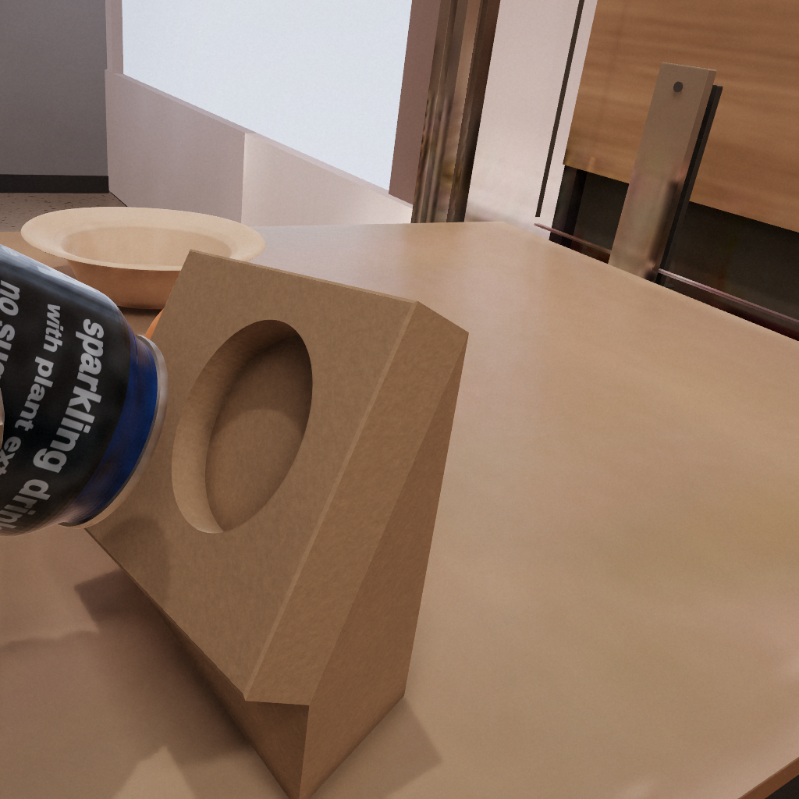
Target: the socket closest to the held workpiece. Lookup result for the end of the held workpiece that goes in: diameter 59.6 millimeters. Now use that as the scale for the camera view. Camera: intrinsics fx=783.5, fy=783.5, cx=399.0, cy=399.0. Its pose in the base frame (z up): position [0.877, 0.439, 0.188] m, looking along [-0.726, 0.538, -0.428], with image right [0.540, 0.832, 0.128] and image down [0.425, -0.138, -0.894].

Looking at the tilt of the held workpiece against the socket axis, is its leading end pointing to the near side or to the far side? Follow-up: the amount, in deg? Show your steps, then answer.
Leading end at (105, 430)
20 mm back along its center line: (35, 405)
If it were straight, that would be at (32, 407)
The difference has a component of 2.1 px to the near side
At about 1.45 px/mm, that's 2.1 / 1.45 = 1.4 mm
Its rear end leans asin(1.4 / 20) = 4° that way, so its leading end points to the far side
=> 4° to the far side

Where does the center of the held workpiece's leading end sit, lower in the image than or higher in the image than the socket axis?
Lower

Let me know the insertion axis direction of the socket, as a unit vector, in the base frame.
[0.00, 0.87, -0.49]

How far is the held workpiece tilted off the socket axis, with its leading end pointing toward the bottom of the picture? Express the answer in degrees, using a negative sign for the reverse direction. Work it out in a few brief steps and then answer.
Leading end at (105, 430)
20 mm back along its center line: (35, 405)
If it were straight, that would be at (32, 407)
The difference has a component of 2.2 px toward the top of the picture
At about 4.01 px/mm, that's 2.2 / 4.01 = 0.5 mm
Its rear end leans asin(0.5 / 20) = 1° that way, so its leading end points toward the bottom of the picture
=> 1

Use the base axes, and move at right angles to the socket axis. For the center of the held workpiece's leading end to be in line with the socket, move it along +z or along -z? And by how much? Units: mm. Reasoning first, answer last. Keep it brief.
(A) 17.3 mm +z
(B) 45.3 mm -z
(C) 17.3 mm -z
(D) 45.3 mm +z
Move toward the bottom of the picture ≈ -13.2 mm, along [0.32, -0.46, -0.83]
Move to the far side ≈ -22.8 mm, along [-0.95, -0.16, -0.28]
z: -13.2 × -0.83 + -22.8 × -0.28 = 17.3 mm
=> A

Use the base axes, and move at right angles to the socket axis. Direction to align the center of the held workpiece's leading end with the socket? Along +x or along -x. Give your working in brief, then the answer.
Move toward the bottom of the picture ≈ -13.2 mm, along [0.32, -0.46, -0.83]
Move to the far side ≈ -22.8 mm, along [-0.95, -0.16, -0.28]
x: -13.2 × 0.32 + -22.8 × -0.95 = 17.4 mm
=> +x

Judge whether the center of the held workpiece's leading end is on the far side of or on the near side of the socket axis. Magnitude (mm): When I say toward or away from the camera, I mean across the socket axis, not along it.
22.8 mm to the far side

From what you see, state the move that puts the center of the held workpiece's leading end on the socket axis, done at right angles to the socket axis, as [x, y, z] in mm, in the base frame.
[17.4, 9.6, 17.3]
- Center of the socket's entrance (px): (236, 422)
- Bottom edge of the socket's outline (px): (197, 529)
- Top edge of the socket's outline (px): (274, 319)
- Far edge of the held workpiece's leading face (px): (61, 412)
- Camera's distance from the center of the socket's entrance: 21.8 cm
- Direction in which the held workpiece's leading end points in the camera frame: [0.60, 0.33, 0.73]

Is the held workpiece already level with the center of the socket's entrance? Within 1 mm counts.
No
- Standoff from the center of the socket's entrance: 23.6 mm
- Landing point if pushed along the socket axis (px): (179, 453)
